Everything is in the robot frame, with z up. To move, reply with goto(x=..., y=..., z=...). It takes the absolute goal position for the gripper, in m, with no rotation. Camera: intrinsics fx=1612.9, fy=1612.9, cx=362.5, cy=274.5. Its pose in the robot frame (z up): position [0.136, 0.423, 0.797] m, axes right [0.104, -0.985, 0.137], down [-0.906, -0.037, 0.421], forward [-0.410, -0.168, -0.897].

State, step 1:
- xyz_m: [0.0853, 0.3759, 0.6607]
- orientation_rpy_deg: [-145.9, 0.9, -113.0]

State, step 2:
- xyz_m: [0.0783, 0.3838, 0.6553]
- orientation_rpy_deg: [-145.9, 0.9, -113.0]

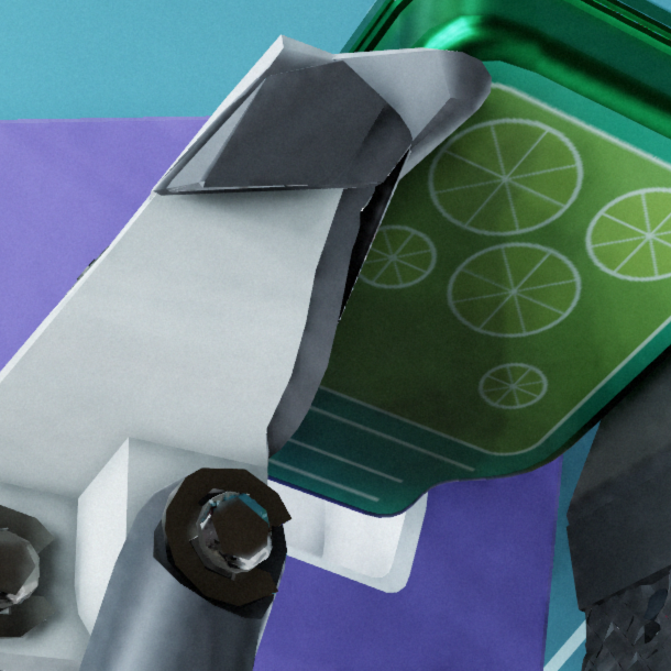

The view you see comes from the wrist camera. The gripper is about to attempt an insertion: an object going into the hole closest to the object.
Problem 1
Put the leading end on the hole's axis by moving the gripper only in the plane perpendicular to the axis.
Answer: goto(x=0.0814, y=0.3851, z=0.6518)
